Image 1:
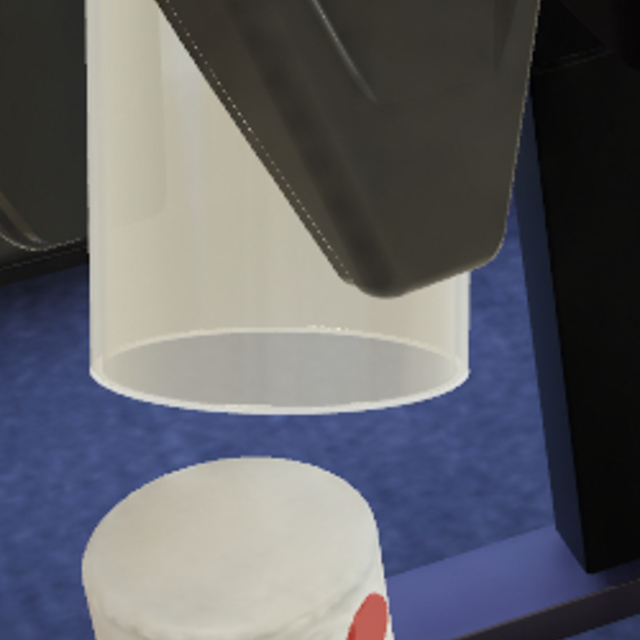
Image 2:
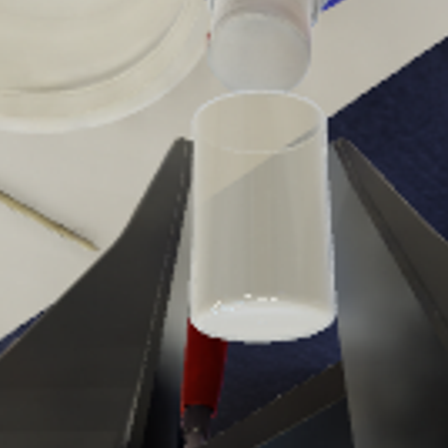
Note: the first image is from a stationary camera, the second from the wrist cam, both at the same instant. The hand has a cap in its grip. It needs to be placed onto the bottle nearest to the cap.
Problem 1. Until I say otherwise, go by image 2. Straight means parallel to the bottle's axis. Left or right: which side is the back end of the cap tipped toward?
Right
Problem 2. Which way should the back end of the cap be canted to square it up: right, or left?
It should be canted left.
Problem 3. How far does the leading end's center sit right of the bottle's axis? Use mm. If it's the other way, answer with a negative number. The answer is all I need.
0.9
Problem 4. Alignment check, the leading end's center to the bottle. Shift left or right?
left
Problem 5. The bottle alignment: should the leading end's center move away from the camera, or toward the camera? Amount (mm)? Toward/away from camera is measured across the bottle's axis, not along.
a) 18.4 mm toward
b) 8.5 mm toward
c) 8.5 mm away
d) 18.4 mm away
b
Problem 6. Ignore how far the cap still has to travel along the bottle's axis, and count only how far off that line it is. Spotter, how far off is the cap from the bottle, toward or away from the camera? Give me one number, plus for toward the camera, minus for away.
-8.5 mm
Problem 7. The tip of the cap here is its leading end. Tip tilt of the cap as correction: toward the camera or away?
As correction, the tip should be tilted 21° away from the camera.
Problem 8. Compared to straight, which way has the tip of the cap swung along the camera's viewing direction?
Toward the camera
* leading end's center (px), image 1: x=280, y=370
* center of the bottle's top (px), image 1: x=227, y=537
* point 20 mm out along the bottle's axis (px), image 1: x=168, y=242
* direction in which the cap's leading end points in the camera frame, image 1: [-0.02, 0.96, 0.29]
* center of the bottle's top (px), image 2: x=258, y=59
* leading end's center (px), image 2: x=259, y=123
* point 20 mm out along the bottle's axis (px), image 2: x=252, y=139
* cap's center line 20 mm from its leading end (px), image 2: x=261, y=236
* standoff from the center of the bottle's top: 6.2 mm
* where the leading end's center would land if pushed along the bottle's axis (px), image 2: x=261, y=100
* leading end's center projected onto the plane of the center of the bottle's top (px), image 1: x=295, y=455
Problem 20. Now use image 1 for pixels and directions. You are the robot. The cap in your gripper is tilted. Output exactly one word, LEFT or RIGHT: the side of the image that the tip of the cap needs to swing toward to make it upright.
RIGHT
